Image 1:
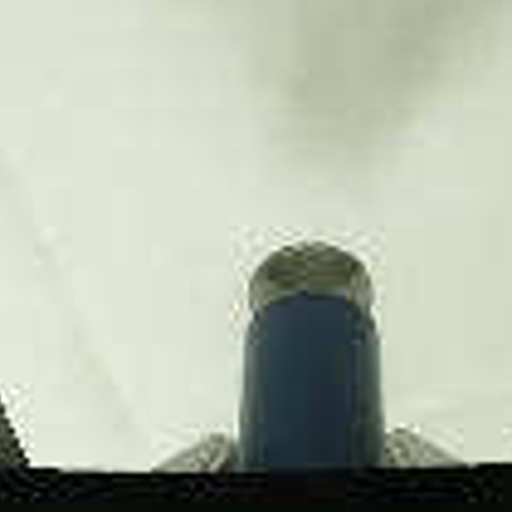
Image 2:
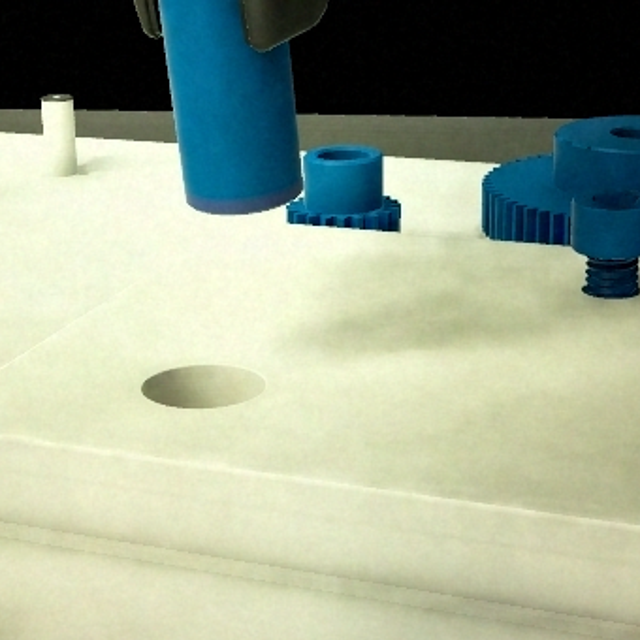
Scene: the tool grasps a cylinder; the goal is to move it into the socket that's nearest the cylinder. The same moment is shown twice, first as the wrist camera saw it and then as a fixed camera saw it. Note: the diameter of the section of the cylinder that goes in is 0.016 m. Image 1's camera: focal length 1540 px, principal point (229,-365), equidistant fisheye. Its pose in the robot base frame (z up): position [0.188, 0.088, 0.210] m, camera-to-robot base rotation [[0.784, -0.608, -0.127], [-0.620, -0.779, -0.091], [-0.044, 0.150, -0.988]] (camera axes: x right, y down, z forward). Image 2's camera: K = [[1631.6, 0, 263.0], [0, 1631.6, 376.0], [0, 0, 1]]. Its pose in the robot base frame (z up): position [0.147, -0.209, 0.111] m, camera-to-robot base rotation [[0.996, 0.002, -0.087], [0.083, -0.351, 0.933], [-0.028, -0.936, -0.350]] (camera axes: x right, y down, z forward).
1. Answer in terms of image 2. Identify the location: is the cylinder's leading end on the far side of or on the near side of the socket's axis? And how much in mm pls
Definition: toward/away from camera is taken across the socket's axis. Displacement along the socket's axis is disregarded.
6.8 mm to the far side
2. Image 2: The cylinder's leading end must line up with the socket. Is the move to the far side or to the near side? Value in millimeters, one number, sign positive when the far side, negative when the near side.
-6.8
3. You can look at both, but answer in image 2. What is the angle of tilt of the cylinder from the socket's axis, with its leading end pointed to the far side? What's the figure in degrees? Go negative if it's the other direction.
4
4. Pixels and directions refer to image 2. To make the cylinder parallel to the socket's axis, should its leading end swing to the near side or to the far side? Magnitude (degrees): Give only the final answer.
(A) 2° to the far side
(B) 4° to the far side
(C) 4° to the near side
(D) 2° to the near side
C
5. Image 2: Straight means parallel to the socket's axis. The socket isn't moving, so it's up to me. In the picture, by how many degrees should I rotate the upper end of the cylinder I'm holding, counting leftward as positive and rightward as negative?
-5°
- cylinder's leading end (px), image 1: (311,340)
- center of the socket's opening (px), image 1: (310,296)
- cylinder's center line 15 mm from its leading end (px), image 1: (311,428)
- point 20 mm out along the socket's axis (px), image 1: (311,383)
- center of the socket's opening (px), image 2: (204,384)
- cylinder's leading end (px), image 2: (245,196)
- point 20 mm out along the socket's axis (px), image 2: (197,242)
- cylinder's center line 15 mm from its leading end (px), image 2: (232,87)
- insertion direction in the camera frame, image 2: [0.03, 0.94, 0.35]
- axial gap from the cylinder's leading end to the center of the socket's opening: 24.3 mm
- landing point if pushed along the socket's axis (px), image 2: (250,365)
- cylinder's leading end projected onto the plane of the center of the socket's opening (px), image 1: (310,236)
